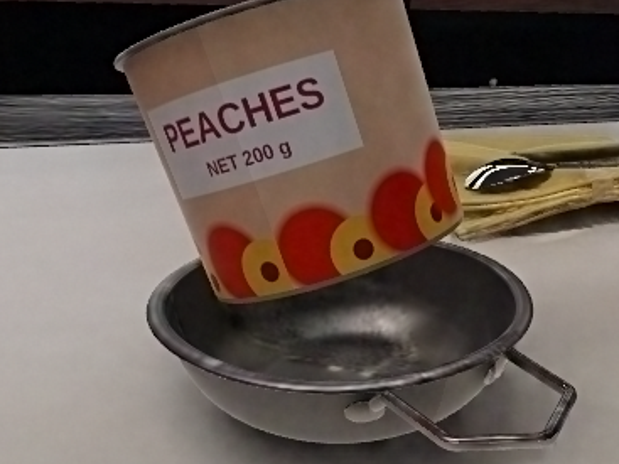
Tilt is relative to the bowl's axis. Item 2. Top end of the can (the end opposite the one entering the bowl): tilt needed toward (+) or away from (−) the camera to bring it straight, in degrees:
10°
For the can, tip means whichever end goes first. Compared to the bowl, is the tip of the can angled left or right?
Right.
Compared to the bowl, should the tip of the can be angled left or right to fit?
Left.
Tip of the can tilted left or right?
Right
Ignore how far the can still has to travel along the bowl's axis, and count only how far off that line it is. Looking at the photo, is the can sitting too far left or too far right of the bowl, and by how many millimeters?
Too far left, 1 mm
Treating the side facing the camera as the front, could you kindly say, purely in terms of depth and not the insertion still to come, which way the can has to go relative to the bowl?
Toward the back
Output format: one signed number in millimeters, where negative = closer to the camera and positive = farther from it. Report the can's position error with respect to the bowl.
-7
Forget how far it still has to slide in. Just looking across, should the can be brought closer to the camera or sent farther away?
farther away
